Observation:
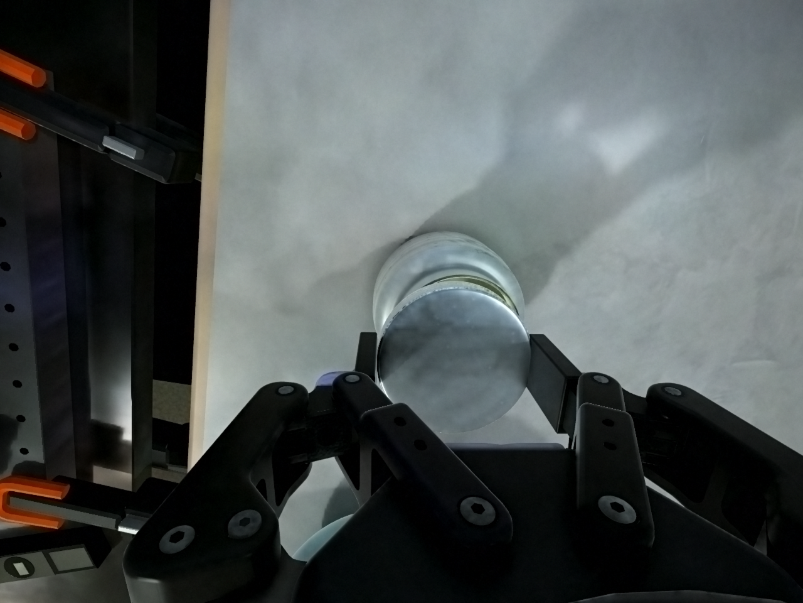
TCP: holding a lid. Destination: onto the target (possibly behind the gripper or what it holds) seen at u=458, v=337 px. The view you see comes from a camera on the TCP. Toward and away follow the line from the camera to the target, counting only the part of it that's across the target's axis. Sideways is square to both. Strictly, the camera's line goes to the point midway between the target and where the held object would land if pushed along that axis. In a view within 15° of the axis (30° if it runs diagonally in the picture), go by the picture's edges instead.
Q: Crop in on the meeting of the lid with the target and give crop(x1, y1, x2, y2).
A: crop(330, 200, 620, 490)
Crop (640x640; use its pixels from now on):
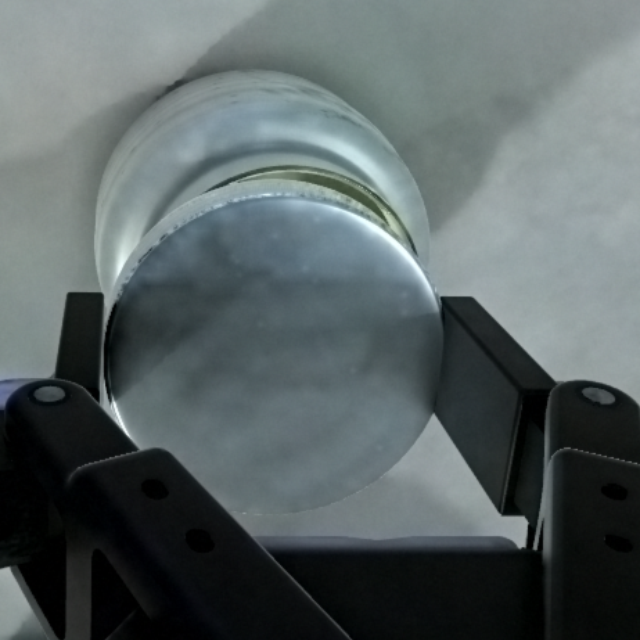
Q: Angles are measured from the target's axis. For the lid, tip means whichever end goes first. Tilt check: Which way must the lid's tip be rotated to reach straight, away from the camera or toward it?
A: The tip must be rotated 4° toward the camera.
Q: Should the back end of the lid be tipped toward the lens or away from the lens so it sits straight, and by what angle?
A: Away from the lens, 4°
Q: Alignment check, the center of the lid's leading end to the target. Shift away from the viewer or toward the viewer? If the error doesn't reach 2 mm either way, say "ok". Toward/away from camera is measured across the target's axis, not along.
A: ok
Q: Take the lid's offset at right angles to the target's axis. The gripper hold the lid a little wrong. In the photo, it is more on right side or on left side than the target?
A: Left side
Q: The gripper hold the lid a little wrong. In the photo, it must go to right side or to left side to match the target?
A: Right side
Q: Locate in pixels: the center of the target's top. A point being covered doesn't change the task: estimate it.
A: (283, 303)
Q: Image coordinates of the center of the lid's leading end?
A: (267, 337)
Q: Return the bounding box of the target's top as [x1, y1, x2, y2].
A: [141, 165, 421, 427]
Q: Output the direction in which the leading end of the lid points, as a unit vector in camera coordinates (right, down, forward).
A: [-0.02, -0.25, 0.97]
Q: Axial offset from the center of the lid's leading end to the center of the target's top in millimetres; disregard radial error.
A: 12 mm
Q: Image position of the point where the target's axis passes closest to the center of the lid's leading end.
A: (293, 326)
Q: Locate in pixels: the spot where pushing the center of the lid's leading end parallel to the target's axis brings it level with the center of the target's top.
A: (258, 313)
